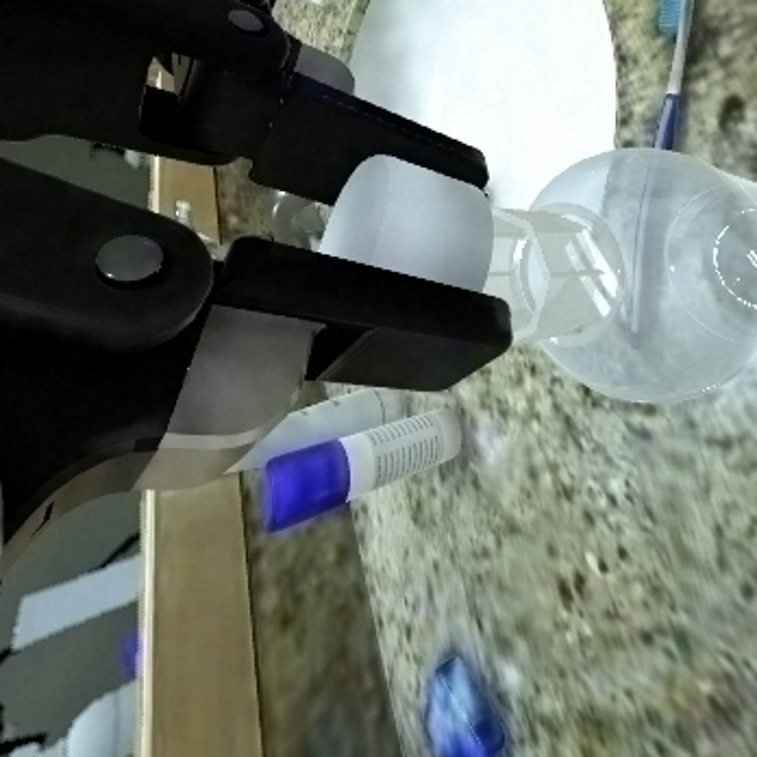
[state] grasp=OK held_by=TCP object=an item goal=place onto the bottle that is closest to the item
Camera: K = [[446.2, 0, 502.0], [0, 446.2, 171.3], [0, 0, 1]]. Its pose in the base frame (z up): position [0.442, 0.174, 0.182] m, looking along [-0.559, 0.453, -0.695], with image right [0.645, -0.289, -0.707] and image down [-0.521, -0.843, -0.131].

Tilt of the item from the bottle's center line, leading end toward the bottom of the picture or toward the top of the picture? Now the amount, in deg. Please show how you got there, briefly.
Leading end at [446, 262]
10 mm back along its center line: [395, 248]
If it were straight, that would be at [398, 262]
The difference has a component of 14.7 px toward the top of the picture
At about 6.15 px/mm, that's 14.7 / 6.15 = 2.4 mm
Its rear end leans asin(2.4 / 10) = 14° that way, so its leading end points toward the bottom of the picture
So: down, 14 degrees
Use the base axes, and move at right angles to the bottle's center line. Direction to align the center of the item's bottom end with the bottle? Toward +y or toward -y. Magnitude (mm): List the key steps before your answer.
Move toward the bottom of the picture ≈ 2.7 mm, along [-0.37, -0.93, 0.00]
Move away from the viewer ≈ -8.1 mm, along [-0.93, 0.37, 0.00]
y: 2.7 × -0.93 + -8.1 × 0.37 = -5.5 mm
So: -y, 5.5 mm
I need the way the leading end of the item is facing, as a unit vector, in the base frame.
[0.06, -0.28, -0.96]
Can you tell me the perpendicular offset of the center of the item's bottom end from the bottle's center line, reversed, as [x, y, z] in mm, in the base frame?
[6.5, -5.5, 0.0]
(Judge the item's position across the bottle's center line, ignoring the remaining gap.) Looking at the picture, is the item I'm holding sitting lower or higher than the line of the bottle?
higher
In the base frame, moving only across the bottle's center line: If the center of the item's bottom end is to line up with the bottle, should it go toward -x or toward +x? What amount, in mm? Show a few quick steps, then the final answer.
Move toward the bottom of the picture ≈ 2.7 mm, along [-0.37, -0.93, 0.00]
Move away from the viewer ≈ -8.1 mm, along [-0.93, 0.37, 0.00]
x: 2.7 × -0.37 + -8.1 × -0.93 = 6.5 mm
So: +x, 6.5 mm
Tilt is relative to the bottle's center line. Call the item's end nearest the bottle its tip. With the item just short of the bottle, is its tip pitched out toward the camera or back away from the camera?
Out toward the camera
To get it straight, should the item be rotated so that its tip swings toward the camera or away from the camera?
Away from the camera
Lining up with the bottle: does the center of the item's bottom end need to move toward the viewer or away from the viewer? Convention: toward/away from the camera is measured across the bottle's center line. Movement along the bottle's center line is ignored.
toward
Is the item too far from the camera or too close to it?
Too far from the camera, by 8.1 mm.
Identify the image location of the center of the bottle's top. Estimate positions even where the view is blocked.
[495, 276]
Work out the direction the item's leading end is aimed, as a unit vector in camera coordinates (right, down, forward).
[0.80, 0.33, 0.51]
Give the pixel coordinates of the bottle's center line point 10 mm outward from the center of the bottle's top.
[449, 278]
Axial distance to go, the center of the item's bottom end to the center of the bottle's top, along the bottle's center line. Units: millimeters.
4.3 mm
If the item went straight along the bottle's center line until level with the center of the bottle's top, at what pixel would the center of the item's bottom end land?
[464, 261]
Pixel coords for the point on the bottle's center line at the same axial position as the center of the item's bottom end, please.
[477, 277]
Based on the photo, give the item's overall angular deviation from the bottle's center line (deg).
17 degrees
